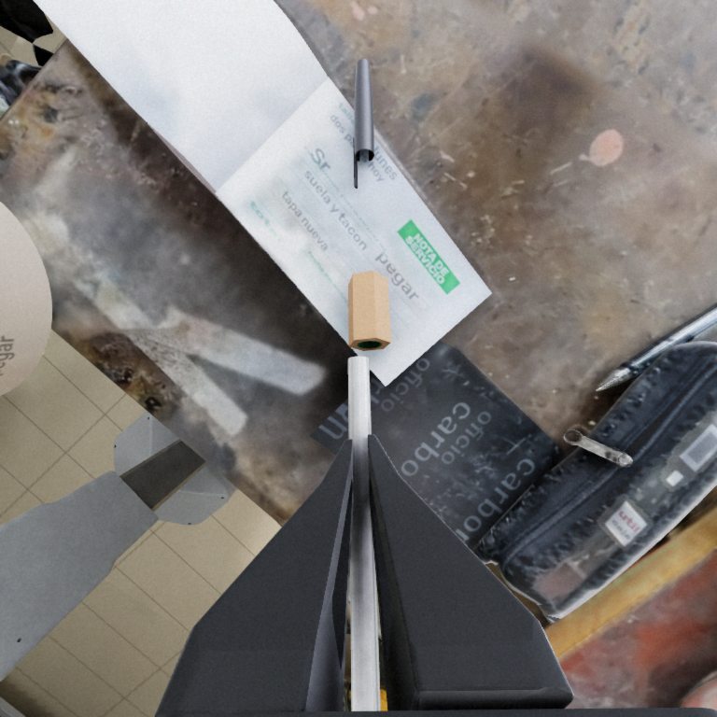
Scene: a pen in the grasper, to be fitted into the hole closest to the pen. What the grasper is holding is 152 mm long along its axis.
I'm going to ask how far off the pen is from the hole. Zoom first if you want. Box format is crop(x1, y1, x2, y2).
crop(300, 300, 430, 430)
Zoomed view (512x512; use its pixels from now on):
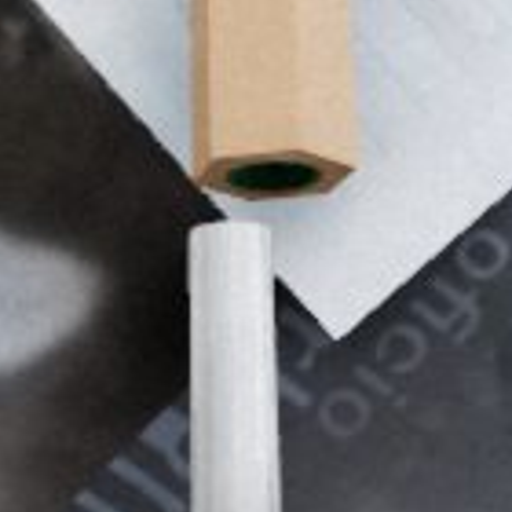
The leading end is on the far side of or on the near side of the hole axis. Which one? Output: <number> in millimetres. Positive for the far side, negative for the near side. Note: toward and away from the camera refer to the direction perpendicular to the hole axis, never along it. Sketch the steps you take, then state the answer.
Leading end at [230, 232], hole at [273, 177]
Gap along the axis ≈ 7.8 mm
Pushed straight in, it lands at [229, 172]
Its miss has a component of 5.5 px to the near side
Scale that way ≈ 2.5 px/mm
Offset = 5.5 / 2.5 = 2.2 mm
So: -2.2
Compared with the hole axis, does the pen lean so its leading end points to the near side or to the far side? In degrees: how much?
0 deg
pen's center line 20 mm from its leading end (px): [233, 395]
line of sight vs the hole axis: 72 deg
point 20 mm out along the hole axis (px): [278, 332]
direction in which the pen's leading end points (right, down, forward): [-0.02, -0.96, 0.27]
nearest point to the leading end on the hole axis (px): [275, 235]
